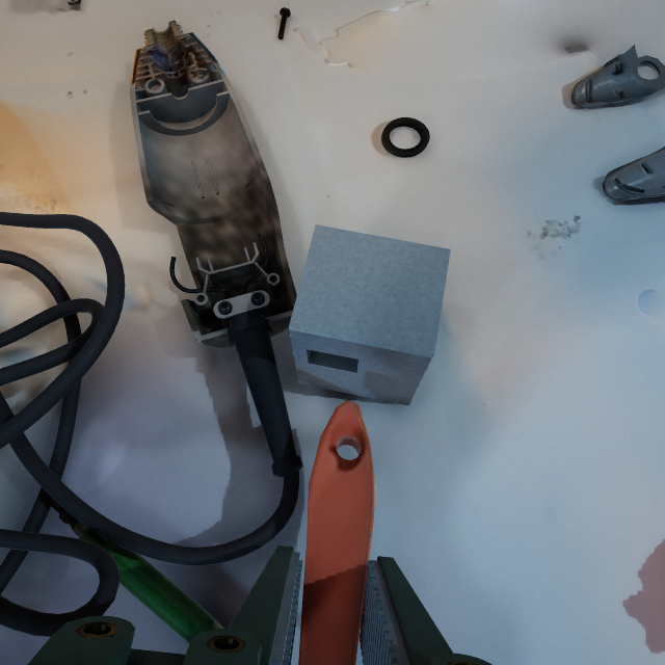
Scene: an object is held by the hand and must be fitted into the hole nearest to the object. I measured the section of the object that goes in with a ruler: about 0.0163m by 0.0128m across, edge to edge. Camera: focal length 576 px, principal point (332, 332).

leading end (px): (349, 406)
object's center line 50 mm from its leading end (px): (328, 569)
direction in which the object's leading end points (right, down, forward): [0.13, -0.89, 0.44]
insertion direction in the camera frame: [0.21, -0.91, 0.37]
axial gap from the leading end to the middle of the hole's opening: 14.7 mm
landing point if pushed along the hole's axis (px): (358, 364)
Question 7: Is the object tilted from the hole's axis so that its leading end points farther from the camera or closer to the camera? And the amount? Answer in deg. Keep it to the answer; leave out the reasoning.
farther, 4.2°
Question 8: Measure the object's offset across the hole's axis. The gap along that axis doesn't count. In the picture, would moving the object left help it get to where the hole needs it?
Yes
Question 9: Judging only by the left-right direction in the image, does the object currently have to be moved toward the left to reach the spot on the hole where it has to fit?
Yes
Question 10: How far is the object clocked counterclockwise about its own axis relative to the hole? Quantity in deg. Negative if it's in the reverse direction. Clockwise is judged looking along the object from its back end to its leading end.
-1.1
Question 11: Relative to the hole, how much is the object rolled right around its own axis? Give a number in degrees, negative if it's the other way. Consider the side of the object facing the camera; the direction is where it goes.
+1.1
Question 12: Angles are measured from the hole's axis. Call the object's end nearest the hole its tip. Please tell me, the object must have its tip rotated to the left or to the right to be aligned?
To the right.
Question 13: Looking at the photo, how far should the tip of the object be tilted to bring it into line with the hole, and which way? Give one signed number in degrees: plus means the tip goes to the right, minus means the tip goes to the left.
4.2°
